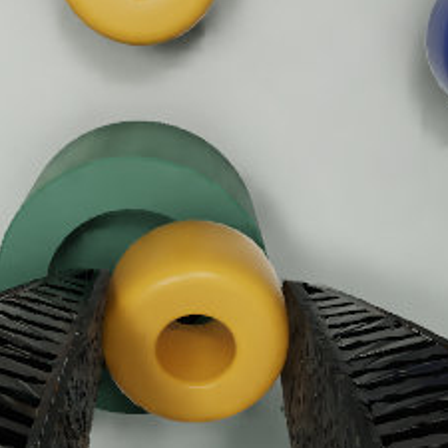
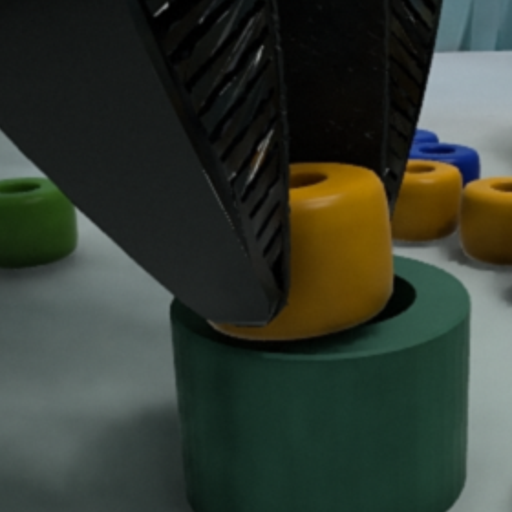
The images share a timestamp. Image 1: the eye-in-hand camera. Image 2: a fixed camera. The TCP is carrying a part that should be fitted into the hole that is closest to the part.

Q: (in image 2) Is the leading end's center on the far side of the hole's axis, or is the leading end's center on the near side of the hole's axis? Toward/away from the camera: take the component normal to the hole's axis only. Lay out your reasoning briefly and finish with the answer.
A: Image 2: leading end at [299, 309], hole at [322, 294]
Image 1: leading end at [193, 292], hole at [133, 293]
Let g be the gap along the axis, d the offset away from image 2's camera, and s the offset to the right in image 2
s ≈ -3.5 mm
In image 2 it looks -2.1 mm out along the axis: 0.94 g + 0.35 d = -2.1
In image 1 it looks 9.7 mm across the axis (right is positive): -0.84 d - 0.54 s = 9.7
Solving: g = 1.2 mm, d = -9.3 mm
Final answer: Near side

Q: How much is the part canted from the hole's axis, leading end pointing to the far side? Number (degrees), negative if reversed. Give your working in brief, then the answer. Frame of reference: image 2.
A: If it were straight, the part would be seen about 69° from end-on
It's seen about 71° from end-on
Its tail end leans 71 - 69 = 2° to the far side, so its leading end points to the near side
Final answer: -2

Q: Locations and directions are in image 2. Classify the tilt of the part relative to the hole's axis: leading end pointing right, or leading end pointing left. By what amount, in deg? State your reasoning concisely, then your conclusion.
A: Leading end at [299, 309]
10 mm back along its center line: [291, 243]
If it were straight, that would be at [297, 243]
The difference has a component of 5.6 px left
At about 7.16 px/mm, that's 5.6 / 7.16 = 0.8 mm
Its tail end leans asin(0.8 / 10) = 5° that way, so its leading end points right
Final answer: 5° right

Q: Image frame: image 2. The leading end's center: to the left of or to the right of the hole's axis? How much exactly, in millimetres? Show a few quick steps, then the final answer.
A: Leading end at [299, 309], hole at [322, 294]
Gap along the axis ≈ 1.3 mm
Pushed straight in, it lands at [300, 318]
Its miss has a component of 23.3 px left
Scale that way ≈ 6.73 px/mm
Offset = 23.3 / 6.73 = 3.5 mm
Final answer: 3.5 mm left
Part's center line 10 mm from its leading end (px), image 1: [194, 321]
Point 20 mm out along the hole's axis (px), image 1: [126, 345]
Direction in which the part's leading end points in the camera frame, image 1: [-0.01, -0.44, 0.90]
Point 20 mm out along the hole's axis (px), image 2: [319, 167]
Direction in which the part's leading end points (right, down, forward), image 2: [0.07, 0.95, 0.30]
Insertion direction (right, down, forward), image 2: [-0.01, 0.95, 0.32]
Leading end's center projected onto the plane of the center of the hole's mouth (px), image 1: [193, 289]

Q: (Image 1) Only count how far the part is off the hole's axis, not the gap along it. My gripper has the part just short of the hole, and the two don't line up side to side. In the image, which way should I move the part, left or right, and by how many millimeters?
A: Left, 9.9 mm
